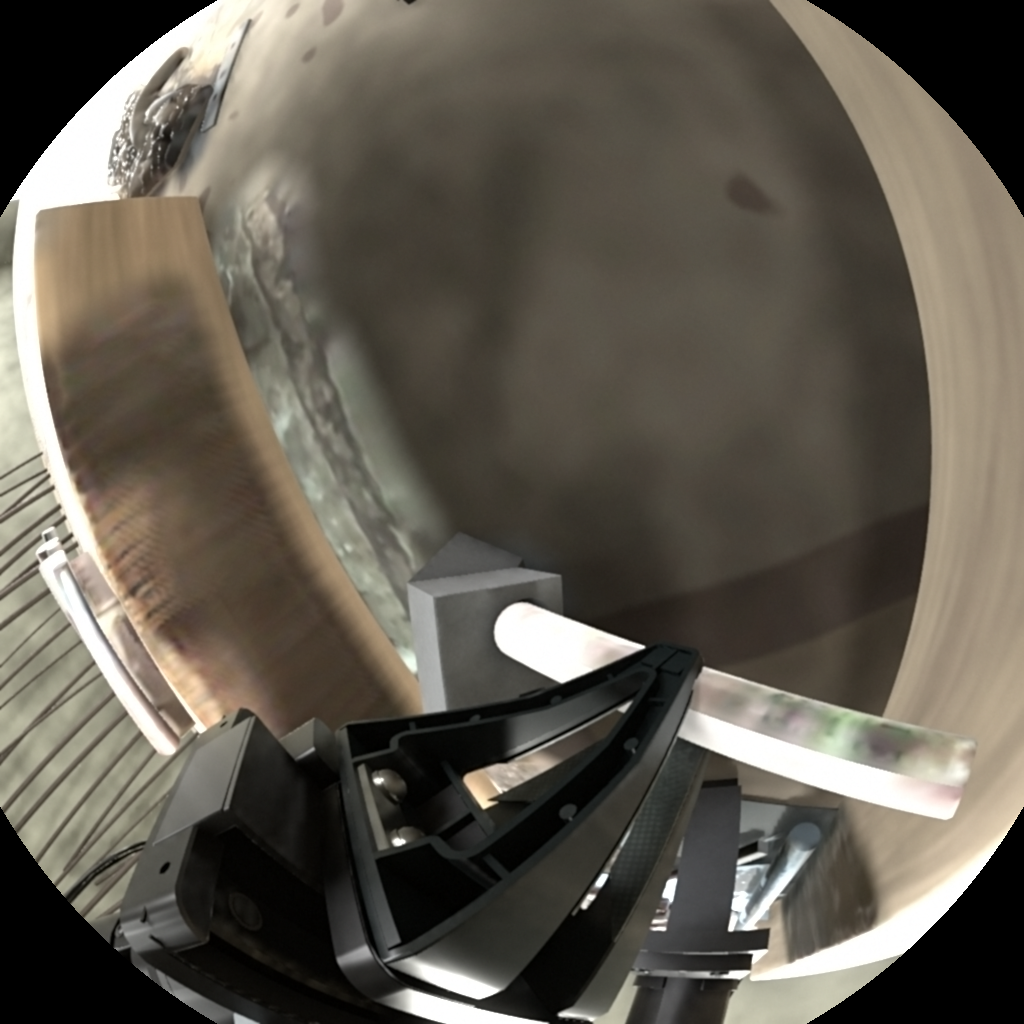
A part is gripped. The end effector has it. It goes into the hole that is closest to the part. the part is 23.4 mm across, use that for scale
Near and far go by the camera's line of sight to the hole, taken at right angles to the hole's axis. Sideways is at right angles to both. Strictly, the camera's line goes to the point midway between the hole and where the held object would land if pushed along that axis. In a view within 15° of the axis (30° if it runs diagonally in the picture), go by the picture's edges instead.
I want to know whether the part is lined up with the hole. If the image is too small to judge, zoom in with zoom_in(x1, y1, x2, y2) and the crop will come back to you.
zoom_in(430, 520, 670, 760)
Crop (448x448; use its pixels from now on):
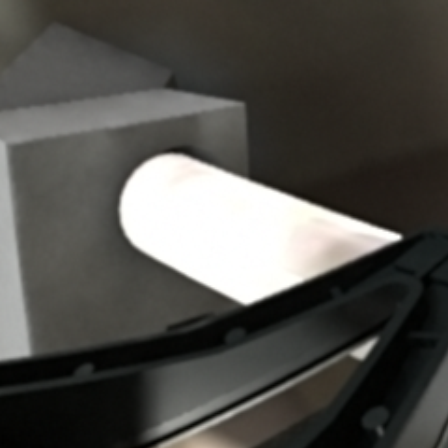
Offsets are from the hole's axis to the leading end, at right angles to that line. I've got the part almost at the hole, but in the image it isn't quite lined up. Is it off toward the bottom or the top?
bottom
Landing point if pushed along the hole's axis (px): (160, 202)
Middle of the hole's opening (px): (183, 200)
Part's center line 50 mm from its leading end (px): (294, 261)
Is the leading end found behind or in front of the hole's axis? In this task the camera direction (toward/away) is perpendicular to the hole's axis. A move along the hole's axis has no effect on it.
In front
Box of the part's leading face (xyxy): [118, 153, 213, 254]
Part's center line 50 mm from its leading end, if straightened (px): (313, 265)
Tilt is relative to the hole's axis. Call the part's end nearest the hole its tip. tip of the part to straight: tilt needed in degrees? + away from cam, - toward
-5°
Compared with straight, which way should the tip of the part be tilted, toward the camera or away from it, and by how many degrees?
Toward the camera, 5°
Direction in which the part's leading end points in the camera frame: [-0.41, 0.06, 0.91]
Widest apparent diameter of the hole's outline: 112 px
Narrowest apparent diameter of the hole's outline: 93 px
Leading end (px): (167, 205)
